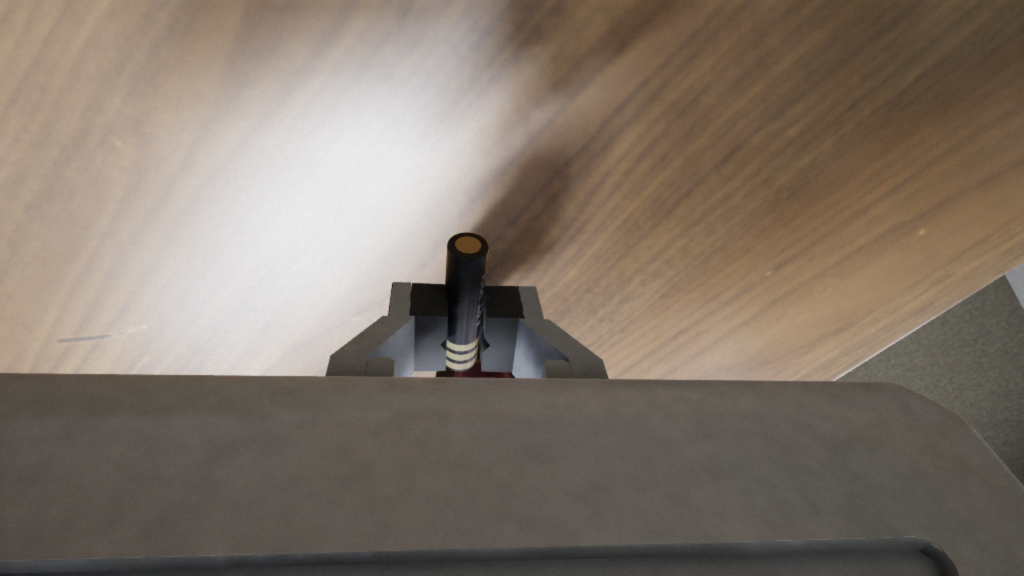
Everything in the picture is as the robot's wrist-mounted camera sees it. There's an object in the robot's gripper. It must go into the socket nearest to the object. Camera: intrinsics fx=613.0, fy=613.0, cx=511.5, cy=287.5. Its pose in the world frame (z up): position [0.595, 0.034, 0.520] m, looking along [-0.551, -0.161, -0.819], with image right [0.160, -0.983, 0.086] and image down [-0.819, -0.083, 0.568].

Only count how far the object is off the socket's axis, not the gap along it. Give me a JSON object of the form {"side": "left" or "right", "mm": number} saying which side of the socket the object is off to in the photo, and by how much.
{"side": "left", "mm": 8.2}
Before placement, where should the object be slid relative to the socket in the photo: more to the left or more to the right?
It should be slid more to the right.
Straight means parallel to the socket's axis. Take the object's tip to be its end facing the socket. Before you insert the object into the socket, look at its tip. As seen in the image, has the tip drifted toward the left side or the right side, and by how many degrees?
The right side, 2 degrees
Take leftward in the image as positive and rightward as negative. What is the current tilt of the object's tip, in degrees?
-2°
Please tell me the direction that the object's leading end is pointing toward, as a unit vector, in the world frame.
[-0.98, -0.06, -0.17]
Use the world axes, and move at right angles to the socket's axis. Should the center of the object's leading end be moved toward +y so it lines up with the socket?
no
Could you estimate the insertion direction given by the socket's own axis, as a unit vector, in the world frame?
[-1.00, 0.00, 0.00]
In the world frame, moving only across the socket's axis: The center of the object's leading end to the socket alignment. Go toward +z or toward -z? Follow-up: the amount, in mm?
3.5 mm -z
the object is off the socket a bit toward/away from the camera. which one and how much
toward, 4.7 mm
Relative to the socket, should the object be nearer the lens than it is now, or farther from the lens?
Farther
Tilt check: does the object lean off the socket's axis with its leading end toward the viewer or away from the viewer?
away
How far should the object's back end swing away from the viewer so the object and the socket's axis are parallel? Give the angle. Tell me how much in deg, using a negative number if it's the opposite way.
10
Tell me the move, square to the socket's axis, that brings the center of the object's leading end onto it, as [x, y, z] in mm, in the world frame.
[0.0, -8.8, -3.5]
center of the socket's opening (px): (483, 379)
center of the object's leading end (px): (458, 360)
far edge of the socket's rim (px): (485, 363)
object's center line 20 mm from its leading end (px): (462, 313)
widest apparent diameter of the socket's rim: 48 px
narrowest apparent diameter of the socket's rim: 32 px
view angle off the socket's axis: 48°
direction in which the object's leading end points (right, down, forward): [-0.11, 0.71, 0.69]
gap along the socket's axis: 10.1 mm
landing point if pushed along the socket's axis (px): (455, 385)
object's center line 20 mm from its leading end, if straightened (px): (466, 305)
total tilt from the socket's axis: 10°
